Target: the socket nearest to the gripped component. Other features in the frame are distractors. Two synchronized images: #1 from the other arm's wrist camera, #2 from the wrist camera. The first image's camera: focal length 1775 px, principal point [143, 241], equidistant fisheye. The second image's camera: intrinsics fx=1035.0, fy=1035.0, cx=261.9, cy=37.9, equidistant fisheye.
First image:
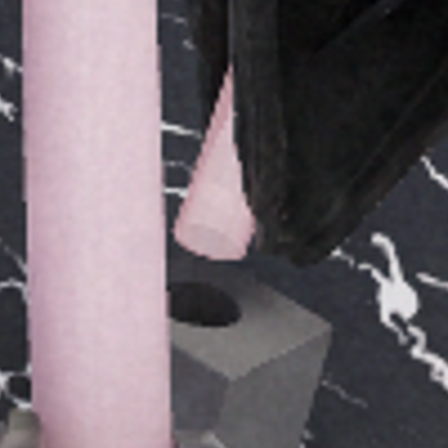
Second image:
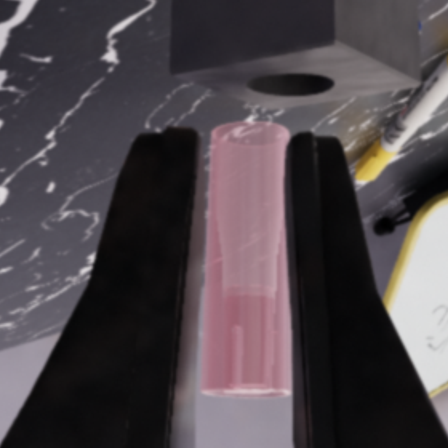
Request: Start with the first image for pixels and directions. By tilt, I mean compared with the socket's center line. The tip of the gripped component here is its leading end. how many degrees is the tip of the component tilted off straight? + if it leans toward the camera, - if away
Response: +3°

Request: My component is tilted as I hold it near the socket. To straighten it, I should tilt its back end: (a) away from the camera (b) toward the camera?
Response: b

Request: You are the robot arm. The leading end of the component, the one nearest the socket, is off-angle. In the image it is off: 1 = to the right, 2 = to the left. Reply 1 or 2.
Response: 2

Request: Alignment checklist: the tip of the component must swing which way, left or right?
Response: right

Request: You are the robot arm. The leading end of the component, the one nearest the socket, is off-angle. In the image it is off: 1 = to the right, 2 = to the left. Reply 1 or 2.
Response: 2

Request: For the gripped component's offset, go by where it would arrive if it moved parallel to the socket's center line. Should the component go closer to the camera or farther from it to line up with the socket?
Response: Closer

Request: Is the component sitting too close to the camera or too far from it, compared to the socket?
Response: Too far

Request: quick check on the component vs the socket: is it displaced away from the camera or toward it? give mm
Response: away from the camera, 6.2 mm
